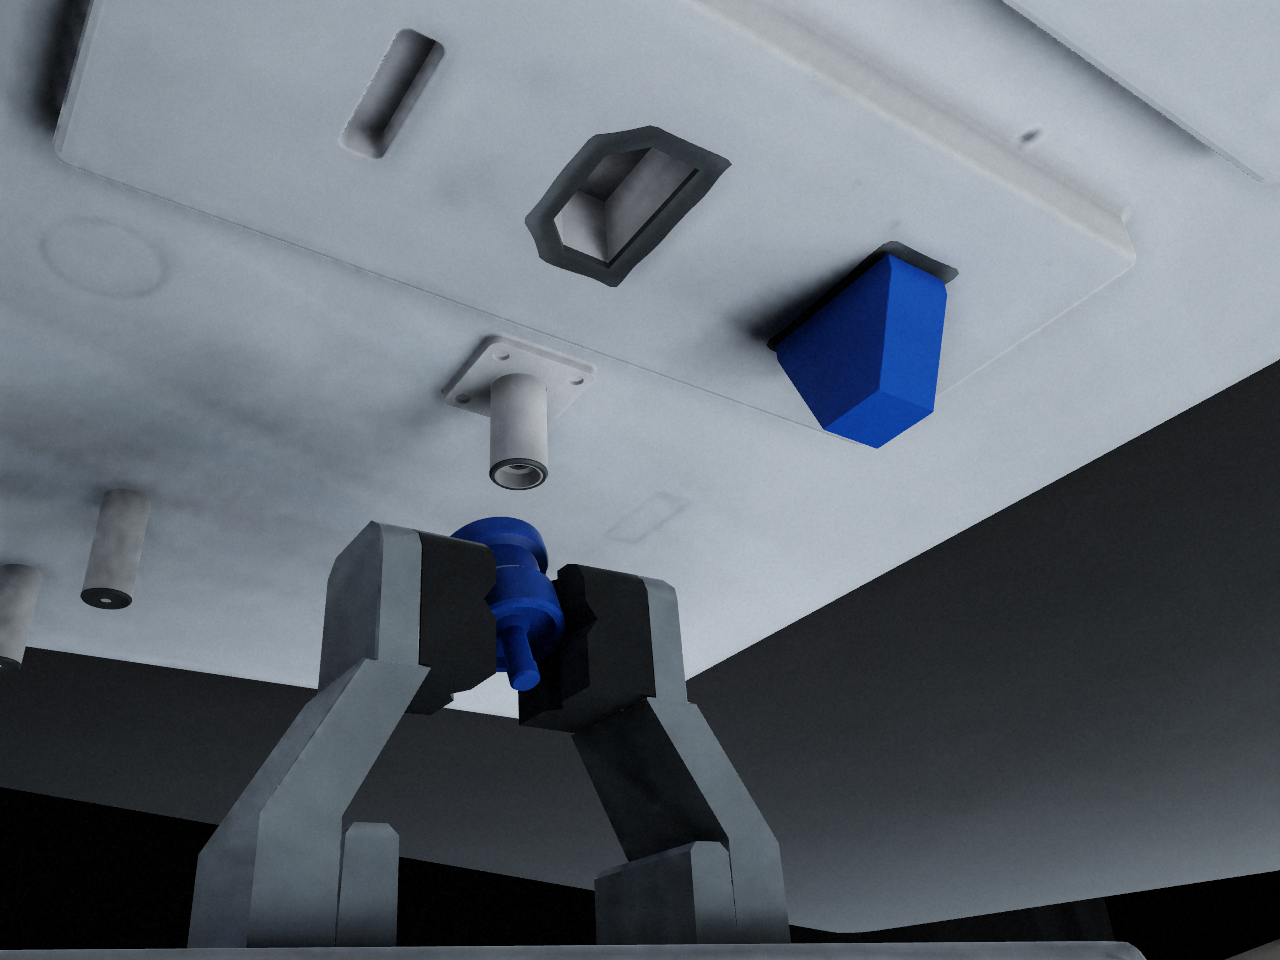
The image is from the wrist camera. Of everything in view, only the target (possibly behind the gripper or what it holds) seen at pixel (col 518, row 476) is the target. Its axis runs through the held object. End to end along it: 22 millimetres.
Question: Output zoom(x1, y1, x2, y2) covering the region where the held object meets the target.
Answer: zoom(310, 390, 760, 840)
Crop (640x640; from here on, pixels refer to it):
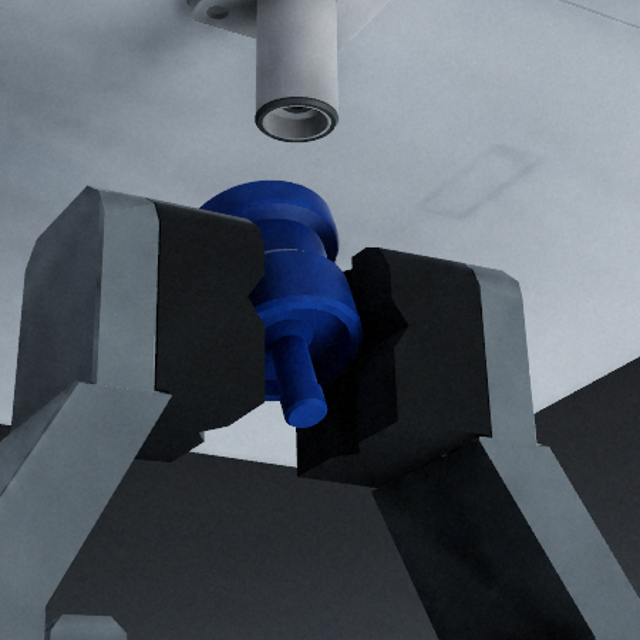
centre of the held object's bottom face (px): (256, 234)
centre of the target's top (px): (296, 123)
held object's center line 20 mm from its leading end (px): (301, 396)
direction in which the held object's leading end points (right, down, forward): [-0.29, -0.64, 0.72]
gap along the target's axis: 14 mm
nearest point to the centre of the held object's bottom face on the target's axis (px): (297, 248)
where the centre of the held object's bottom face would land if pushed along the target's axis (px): (258, 107)
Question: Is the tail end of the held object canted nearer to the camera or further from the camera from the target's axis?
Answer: nearer
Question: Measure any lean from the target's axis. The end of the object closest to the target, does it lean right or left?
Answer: It leans left.
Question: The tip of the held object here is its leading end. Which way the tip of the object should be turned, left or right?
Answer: It should be turned to the right.
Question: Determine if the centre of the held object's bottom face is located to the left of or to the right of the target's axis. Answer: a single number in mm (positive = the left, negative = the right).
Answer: +4
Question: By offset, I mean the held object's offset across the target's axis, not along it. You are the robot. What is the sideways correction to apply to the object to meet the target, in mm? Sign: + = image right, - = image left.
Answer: +4 mm
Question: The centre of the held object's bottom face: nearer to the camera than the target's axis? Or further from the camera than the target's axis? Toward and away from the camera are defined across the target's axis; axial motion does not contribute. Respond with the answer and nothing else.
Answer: nearer
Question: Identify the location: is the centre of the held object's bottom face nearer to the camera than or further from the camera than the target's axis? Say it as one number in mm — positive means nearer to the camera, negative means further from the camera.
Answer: +3
